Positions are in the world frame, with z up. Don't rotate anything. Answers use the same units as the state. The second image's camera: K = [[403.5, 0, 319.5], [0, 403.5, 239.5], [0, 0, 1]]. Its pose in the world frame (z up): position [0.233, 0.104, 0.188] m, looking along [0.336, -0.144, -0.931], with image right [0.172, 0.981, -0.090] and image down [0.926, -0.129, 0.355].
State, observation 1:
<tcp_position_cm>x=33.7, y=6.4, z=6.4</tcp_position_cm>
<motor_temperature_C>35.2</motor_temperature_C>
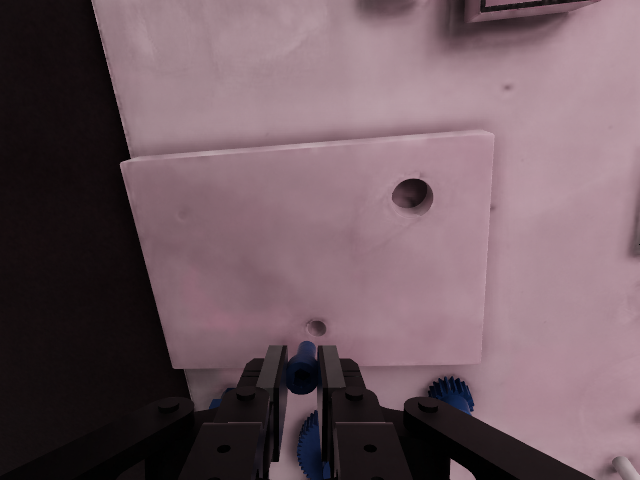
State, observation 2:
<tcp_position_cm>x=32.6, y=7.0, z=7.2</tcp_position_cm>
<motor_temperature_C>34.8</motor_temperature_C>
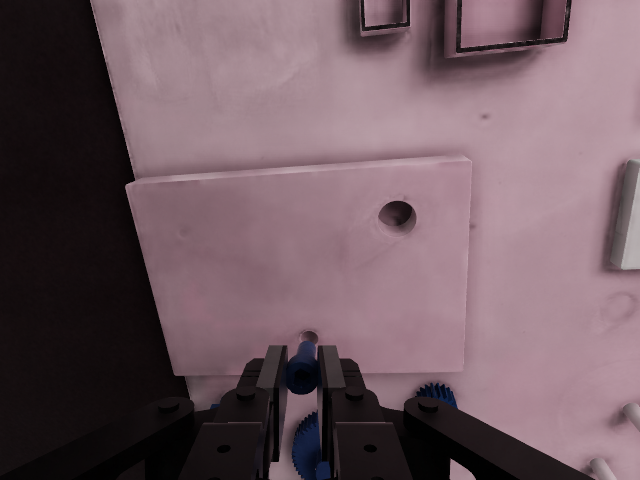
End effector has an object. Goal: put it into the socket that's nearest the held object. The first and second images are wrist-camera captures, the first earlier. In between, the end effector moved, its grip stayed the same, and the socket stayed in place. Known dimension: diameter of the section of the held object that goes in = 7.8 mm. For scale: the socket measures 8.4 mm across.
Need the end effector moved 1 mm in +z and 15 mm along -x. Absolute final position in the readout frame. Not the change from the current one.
x=31.1, y=7.0, z=7.3
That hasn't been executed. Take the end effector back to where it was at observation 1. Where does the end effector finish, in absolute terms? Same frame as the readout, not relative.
x=33.7, y=6.4, z=6.4
